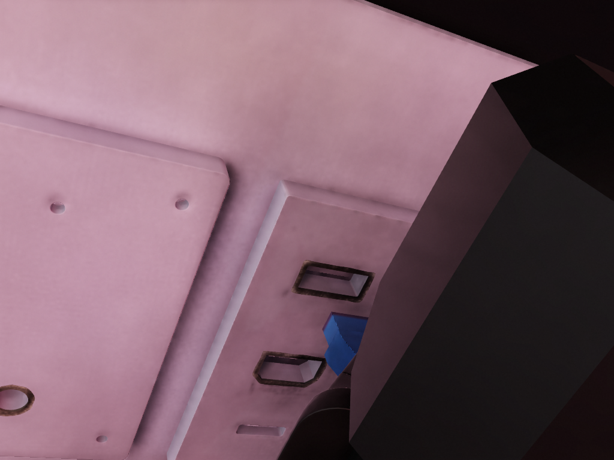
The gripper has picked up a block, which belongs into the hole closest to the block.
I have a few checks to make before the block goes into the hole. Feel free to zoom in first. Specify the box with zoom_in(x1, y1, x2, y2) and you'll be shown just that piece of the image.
zoom_in(260, 240, 410, 390)
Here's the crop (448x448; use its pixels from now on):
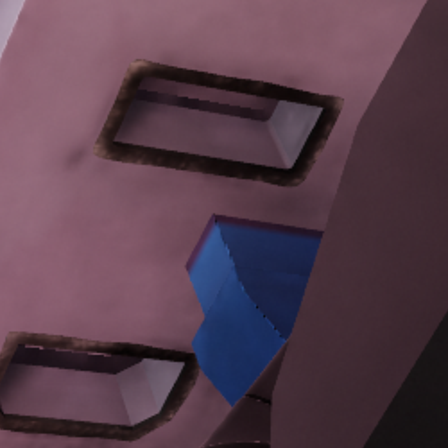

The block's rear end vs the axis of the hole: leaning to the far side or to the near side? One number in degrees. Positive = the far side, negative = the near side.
0

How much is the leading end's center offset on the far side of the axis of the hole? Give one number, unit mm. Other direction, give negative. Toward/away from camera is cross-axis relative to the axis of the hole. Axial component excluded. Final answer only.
2.0

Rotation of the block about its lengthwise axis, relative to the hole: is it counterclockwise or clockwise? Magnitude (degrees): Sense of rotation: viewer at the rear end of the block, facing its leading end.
1° clockwise

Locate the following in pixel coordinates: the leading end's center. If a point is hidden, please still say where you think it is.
[284, 253]

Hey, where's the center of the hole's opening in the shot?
[220, 126]

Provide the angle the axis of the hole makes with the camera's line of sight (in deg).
42

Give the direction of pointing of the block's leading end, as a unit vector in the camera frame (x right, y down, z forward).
[-0.25, -0.56, 0.79]
